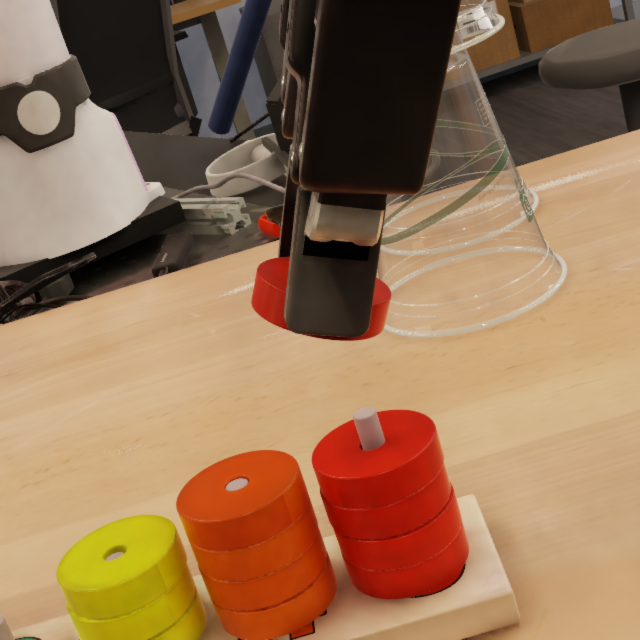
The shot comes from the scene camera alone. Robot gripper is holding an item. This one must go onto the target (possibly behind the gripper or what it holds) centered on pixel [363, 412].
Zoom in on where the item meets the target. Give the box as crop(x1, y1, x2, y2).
crop(190, 210, 430, 450)
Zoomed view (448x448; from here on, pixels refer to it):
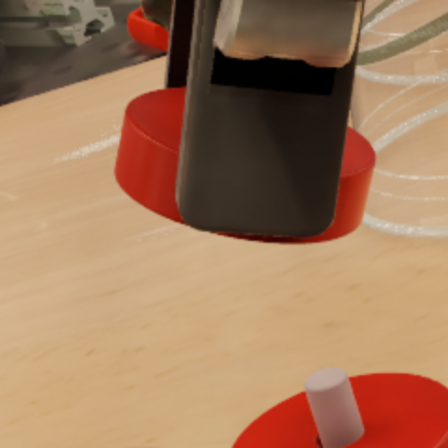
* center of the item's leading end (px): (238, 195)
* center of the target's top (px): (324, 377)
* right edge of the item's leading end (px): (361, 212)
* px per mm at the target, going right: 6.6
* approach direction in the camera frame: [0.28, 0.89, 0.36]
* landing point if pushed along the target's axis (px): (298, 384)
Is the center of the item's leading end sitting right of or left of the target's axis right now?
left
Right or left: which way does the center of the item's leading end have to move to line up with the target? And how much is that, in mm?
4.0 mm right
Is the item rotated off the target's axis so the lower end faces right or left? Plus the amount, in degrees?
27.2 deg left
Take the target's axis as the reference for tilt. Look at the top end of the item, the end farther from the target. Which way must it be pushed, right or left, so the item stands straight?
Left
